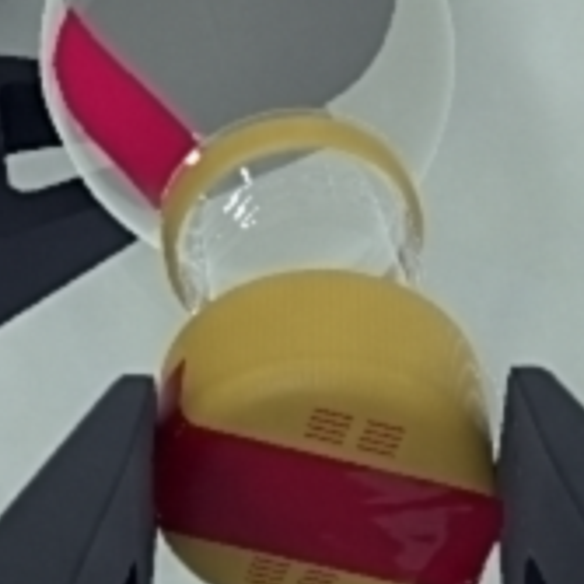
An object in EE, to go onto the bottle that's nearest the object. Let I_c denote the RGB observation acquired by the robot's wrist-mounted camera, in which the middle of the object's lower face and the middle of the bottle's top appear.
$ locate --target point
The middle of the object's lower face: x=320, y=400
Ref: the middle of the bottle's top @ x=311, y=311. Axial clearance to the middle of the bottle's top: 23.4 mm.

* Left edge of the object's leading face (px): x=162, y=420
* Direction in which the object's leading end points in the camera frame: [0.02, -0.48, 0.88]
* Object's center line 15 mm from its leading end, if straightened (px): x=348, y=527
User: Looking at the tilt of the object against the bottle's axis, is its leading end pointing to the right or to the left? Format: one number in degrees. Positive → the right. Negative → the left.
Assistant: 8
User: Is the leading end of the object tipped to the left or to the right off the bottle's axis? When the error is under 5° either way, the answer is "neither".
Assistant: Right
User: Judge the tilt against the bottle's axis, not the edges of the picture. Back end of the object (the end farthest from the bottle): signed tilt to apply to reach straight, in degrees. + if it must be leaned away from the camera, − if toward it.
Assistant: 2°
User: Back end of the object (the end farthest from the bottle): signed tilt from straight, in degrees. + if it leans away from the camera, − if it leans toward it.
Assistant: -2°
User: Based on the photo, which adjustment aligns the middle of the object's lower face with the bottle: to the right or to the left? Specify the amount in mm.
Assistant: Right, 1.0 mm
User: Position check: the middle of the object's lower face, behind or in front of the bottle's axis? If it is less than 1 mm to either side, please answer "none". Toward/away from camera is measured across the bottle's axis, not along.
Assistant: In front
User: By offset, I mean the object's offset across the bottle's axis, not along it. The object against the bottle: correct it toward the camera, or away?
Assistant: away
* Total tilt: 8°
